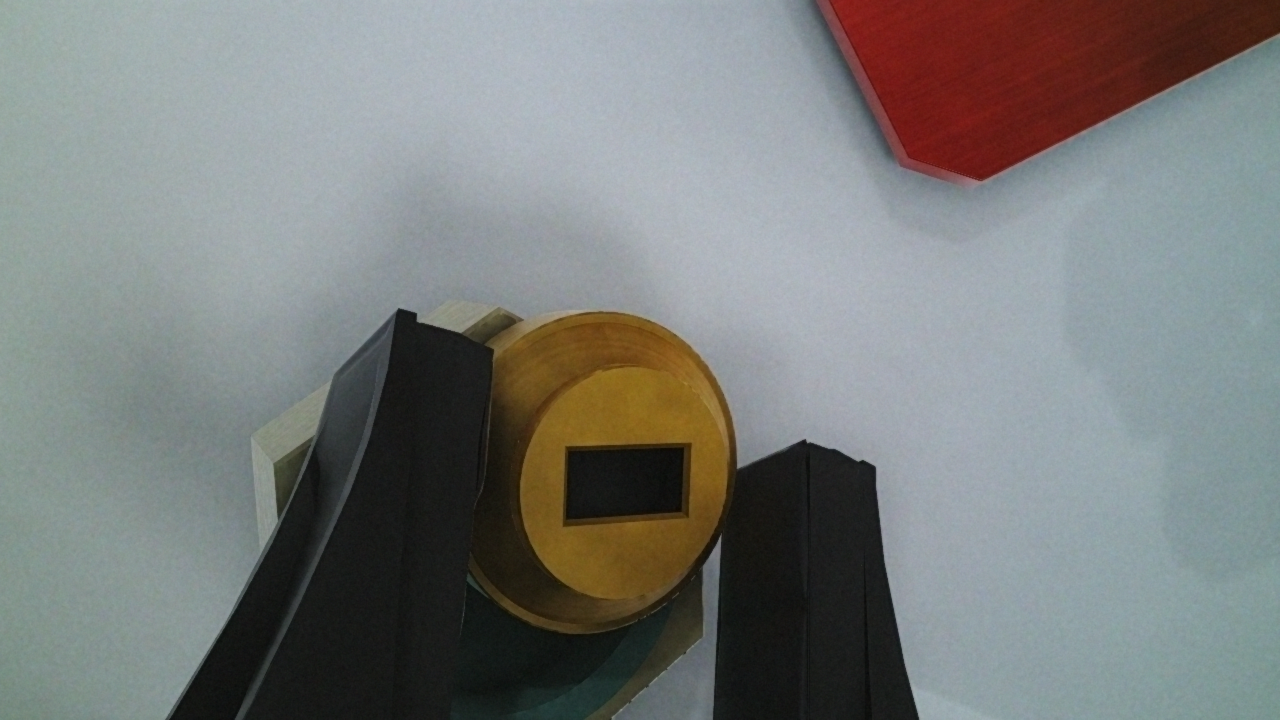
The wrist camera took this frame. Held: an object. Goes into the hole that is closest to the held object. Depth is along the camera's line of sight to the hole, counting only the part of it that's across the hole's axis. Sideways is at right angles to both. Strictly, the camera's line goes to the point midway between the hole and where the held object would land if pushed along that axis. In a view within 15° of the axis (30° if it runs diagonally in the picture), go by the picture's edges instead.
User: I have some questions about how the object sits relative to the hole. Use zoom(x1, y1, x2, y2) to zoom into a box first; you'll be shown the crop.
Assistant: zoom(250, 0, 970, 720)
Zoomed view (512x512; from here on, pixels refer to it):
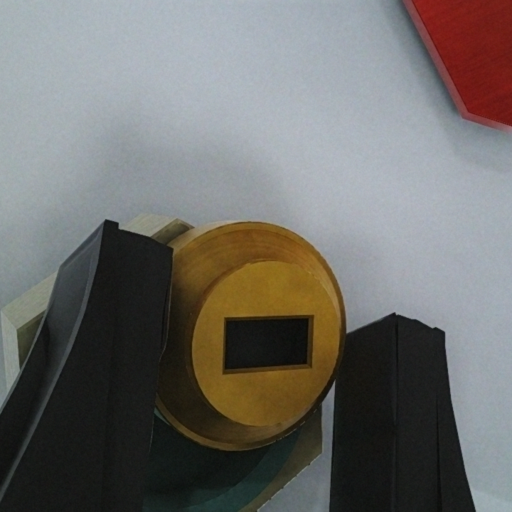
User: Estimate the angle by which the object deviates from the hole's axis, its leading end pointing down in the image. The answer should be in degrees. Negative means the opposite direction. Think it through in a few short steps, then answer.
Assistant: Leading end at x=229, y=329
10 mm back along its center line: x=252, y=337
If it were straight, that would be at x=251, y=339
The difference has a component of 2.1 px up in the image
At about 5.42 px/mm, that's 2.1 / 5.42 = 0.4 mm
Its back end leans asin(0.4 / 10) = 2° that way, so its leading end points down in the image
=> 2
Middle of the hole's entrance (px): x=187, y=398
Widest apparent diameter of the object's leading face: 220 px
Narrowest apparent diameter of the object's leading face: 196 px
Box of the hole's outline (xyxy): [73, 286, 287, 509]
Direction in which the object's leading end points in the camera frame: [-0.47, -0.06, 0.88]
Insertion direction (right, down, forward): [-0.45, -0.10, 0.89]
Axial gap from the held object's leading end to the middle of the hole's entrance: 1.9 mm
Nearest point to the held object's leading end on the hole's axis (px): x=190, y=400
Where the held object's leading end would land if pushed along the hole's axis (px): x=226, y=327
